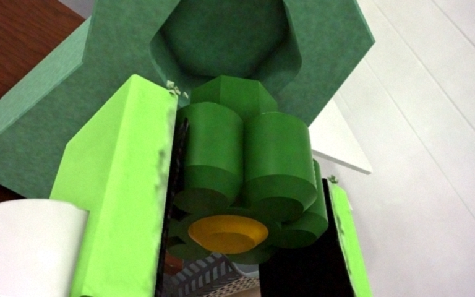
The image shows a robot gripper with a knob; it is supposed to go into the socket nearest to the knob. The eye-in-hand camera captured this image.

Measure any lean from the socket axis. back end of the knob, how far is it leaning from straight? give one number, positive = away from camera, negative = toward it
+8°

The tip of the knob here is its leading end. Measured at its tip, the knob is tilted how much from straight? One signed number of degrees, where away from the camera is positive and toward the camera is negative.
-8°

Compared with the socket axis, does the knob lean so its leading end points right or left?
right

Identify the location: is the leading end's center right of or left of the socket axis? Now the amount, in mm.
0 mm
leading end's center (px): [231, 107]
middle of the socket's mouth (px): [227, 59]
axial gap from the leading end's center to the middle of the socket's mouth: 21 mm
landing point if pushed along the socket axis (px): [226, 60]
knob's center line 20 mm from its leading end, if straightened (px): [238, 170]
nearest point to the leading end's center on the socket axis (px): [232, 106]
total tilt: 10°
